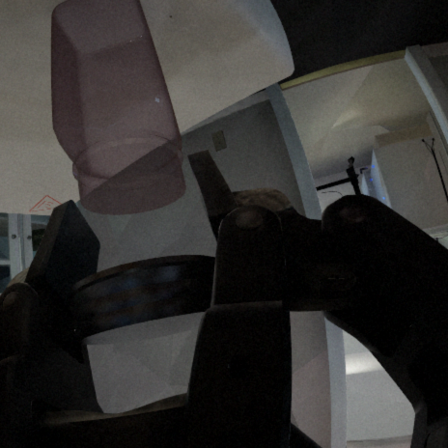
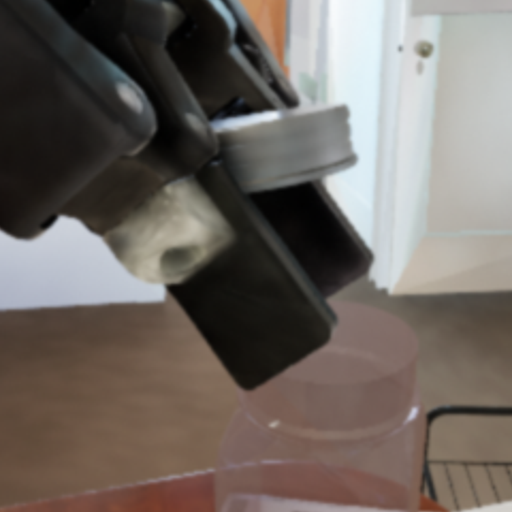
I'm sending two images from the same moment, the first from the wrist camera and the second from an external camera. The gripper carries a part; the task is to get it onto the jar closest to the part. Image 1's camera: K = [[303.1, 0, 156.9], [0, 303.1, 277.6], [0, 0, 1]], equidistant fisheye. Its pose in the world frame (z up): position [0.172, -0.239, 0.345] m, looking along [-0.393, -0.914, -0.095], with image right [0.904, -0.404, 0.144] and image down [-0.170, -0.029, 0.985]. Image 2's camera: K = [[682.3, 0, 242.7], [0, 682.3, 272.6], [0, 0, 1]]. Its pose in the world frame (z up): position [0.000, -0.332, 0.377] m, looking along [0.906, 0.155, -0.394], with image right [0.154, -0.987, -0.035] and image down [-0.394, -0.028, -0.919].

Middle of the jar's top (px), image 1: (133, 196)
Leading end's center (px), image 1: (148, 286)
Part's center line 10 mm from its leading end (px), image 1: (155, 323)
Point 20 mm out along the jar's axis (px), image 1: (141, 252)
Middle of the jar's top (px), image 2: (328, 336)
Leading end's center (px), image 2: (253, 176)
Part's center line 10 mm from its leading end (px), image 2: (245, 128)
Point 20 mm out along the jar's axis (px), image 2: (330, 249)
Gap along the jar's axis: 32.8 mm
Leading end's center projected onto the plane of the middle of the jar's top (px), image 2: (257, 316)
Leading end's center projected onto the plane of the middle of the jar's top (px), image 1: (132, 173)
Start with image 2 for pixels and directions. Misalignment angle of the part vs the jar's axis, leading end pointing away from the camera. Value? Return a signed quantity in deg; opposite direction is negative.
-8
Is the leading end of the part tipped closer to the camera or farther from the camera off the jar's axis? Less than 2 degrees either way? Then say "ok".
Closer
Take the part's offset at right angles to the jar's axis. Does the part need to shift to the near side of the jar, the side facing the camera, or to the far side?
near
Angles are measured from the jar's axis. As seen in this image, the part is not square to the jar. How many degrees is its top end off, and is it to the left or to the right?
8 degrees, to the left
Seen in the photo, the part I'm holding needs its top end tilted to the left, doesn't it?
No
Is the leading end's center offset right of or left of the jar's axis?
Left
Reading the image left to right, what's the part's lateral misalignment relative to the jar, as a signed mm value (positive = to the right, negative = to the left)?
-15.8 mm
